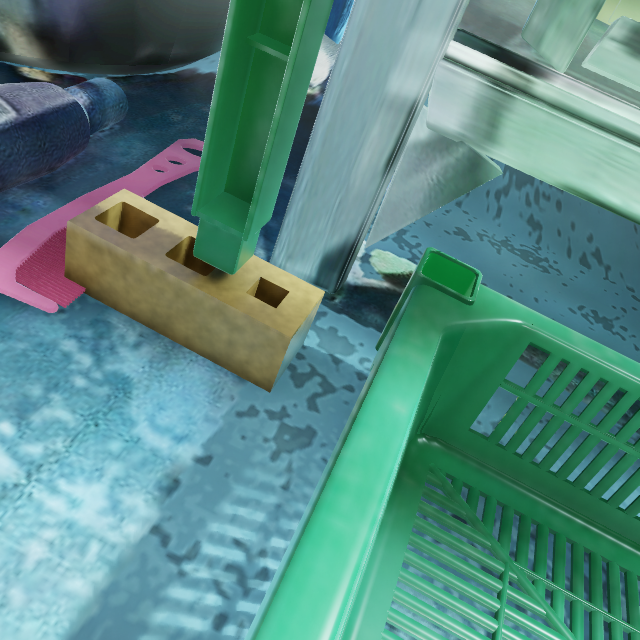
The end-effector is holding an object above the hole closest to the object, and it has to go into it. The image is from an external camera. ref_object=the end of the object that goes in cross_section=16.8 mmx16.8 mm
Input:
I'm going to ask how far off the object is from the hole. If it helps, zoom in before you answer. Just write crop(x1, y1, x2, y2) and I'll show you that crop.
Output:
crop(100, 60, 390, 350)
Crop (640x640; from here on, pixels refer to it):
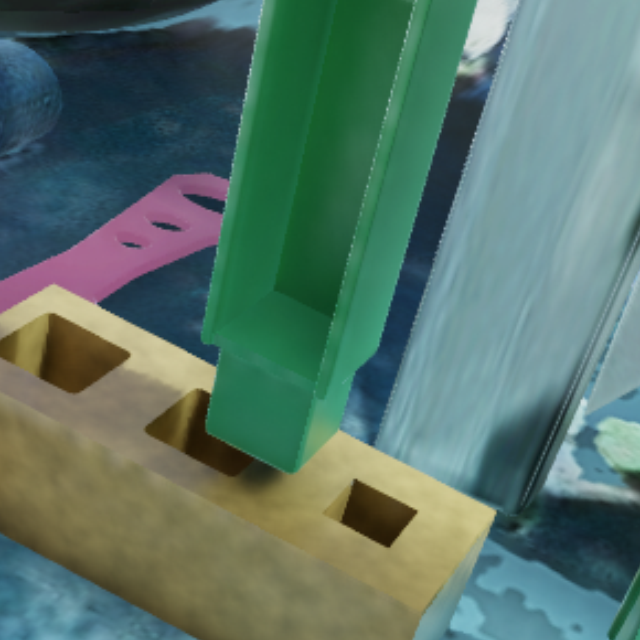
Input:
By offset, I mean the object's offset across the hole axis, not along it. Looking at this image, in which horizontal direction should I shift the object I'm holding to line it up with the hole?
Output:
To the left.
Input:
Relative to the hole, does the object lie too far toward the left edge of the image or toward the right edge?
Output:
It lies too far toward the right edge.
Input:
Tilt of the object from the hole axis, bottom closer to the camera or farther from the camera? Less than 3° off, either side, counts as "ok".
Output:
ok
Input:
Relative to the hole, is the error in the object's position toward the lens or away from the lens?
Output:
Toward the lens
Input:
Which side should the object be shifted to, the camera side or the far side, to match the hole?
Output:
The far side, 4.6 mm.
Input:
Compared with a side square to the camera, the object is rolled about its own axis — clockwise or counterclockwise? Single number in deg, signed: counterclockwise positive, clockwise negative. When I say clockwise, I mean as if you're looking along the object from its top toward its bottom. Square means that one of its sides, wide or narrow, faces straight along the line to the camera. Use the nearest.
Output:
-21
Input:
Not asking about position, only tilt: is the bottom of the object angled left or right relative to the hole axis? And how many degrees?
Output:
Right, 1°
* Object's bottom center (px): (272, 433)
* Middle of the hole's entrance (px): (214, 431)
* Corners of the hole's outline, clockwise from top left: (140, 430), (196, 386), (284, 431), (233, 479)
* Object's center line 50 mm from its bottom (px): (340, 147)
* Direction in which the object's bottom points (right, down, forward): [-0.29, 0.72, 0.63]
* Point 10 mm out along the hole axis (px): (225, 382)
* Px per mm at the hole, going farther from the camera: 3.6
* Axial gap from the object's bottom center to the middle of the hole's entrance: 5.8 mm
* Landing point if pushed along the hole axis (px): (265, 461)
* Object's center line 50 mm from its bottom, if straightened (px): (346, 149)
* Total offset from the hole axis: 10.2 mm
